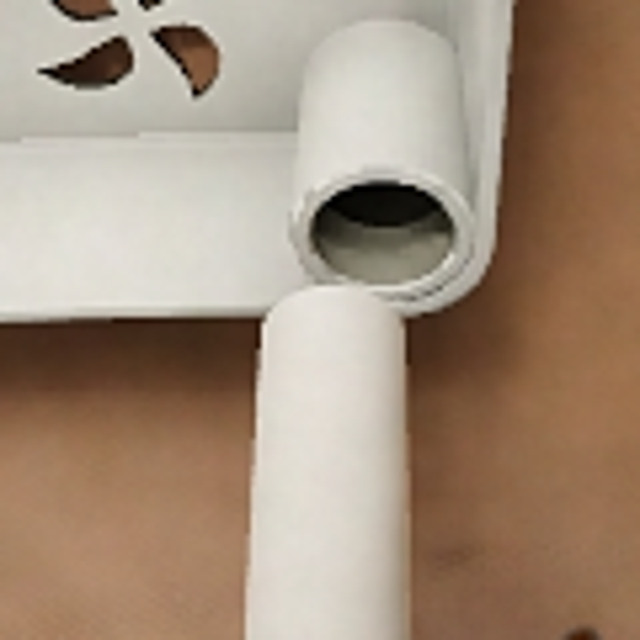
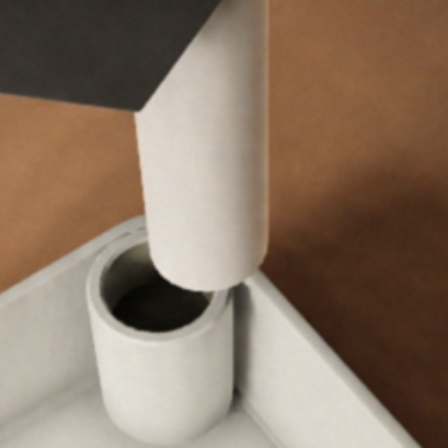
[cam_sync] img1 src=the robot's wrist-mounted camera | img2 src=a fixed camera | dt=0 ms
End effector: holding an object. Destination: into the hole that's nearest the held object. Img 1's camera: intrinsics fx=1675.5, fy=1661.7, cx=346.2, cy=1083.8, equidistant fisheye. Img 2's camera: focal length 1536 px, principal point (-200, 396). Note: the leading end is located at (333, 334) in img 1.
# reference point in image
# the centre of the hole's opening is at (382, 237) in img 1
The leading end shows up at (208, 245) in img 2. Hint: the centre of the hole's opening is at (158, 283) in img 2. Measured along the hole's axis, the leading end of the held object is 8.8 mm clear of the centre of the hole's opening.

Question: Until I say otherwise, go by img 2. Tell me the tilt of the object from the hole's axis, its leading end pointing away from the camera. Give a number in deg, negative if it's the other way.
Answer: -1
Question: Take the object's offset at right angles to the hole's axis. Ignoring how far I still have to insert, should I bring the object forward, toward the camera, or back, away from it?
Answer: I should bring it back.
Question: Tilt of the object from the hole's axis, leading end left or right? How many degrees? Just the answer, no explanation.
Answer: Right, 1°
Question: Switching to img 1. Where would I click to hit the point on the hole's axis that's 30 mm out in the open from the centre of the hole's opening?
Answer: (377, 484)
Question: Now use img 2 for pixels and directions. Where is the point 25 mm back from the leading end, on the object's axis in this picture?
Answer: (199, 90)
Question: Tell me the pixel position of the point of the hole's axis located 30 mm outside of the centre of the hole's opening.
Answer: (144, 113)
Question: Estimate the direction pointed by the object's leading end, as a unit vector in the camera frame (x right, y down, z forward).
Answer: [0.25, 0.49, 0.83]
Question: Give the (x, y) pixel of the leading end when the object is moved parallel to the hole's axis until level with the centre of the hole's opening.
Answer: (209, 290)
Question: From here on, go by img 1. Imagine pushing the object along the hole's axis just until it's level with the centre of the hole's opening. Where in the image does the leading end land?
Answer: (336, 269)
